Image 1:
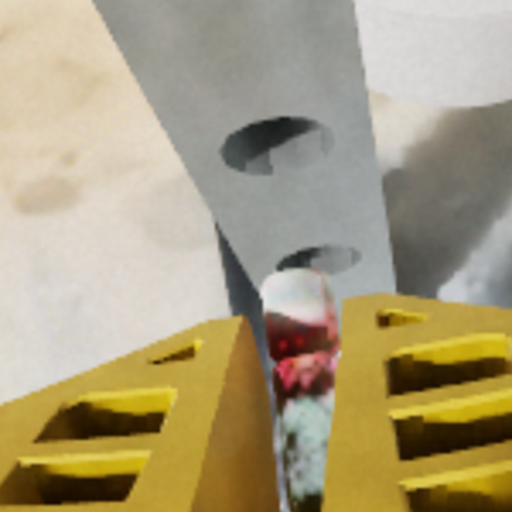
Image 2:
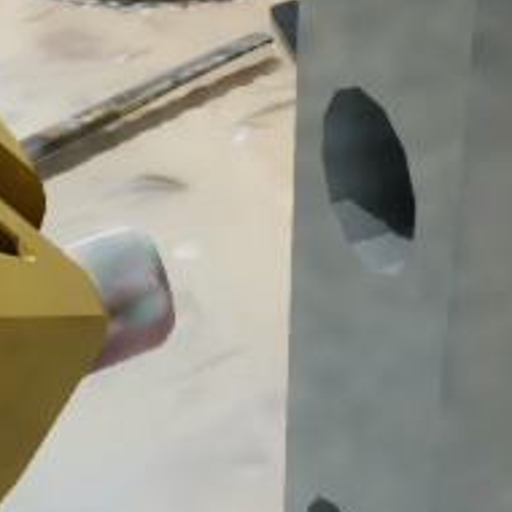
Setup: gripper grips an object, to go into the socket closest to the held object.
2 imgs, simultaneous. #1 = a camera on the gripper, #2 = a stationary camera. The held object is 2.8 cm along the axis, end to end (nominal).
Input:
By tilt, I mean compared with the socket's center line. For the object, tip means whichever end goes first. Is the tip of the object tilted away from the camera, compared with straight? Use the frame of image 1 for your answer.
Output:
No
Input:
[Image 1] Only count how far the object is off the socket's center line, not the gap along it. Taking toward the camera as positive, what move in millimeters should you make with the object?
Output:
3.8 mm
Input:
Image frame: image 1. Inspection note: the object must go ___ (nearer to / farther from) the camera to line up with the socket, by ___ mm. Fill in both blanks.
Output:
Nearer to, 3.8 mm
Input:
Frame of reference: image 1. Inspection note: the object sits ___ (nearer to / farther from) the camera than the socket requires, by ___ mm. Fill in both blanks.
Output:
Farther from, 3.8 mm
